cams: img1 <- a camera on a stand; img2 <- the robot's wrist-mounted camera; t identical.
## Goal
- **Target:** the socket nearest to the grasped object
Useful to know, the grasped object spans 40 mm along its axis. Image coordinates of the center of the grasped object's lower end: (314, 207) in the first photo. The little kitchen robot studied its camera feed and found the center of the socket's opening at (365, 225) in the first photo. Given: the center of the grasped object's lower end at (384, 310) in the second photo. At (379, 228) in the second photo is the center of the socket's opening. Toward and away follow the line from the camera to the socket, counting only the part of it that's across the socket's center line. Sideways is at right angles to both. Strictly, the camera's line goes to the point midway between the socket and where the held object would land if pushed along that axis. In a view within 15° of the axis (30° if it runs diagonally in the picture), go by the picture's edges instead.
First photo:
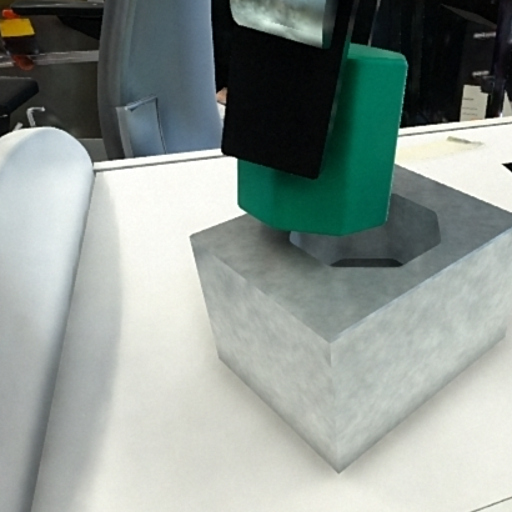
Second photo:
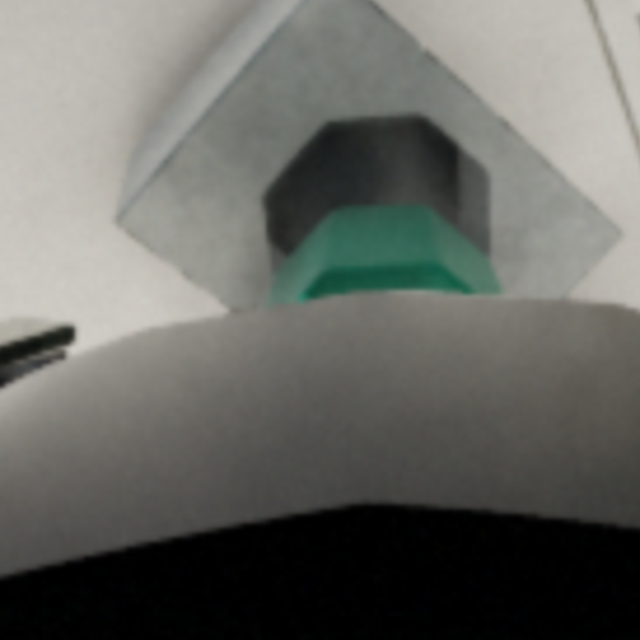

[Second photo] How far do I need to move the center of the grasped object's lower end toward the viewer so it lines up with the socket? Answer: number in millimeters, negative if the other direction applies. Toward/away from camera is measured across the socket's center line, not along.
12.8
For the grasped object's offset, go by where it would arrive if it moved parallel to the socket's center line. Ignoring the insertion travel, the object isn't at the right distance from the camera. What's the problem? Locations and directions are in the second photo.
It's too far from the camera.
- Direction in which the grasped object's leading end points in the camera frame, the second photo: [0.04, -0.29, 0.96]
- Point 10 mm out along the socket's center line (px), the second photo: (389, 247)
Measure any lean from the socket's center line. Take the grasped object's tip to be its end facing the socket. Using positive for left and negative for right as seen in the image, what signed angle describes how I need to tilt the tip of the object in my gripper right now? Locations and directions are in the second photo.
5°
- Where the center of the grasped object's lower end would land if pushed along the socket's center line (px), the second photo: (380, 299)
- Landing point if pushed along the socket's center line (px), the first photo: (316, 224)
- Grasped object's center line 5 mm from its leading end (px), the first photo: (316, 189)
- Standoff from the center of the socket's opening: 5.3 mm
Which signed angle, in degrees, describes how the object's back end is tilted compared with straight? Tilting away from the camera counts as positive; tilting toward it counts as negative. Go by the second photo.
-9°
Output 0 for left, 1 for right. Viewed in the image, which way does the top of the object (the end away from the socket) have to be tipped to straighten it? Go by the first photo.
0
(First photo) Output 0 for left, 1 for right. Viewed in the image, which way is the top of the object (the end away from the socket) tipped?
1
